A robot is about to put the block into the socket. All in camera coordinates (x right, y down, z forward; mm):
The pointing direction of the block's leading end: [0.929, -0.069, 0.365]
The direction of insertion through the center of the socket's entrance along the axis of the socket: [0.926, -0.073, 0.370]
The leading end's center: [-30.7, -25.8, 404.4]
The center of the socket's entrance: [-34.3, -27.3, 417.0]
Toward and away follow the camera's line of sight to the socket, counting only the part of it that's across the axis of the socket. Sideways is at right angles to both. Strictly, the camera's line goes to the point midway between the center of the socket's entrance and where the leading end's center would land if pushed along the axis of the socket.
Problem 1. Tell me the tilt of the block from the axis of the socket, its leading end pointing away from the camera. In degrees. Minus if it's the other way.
0
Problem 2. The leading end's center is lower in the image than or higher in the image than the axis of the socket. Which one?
lower
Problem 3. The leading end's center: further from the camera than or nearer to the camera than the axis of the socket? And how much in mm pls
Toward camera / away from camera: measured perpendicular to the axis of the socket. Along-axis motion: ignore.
13 mm nearer
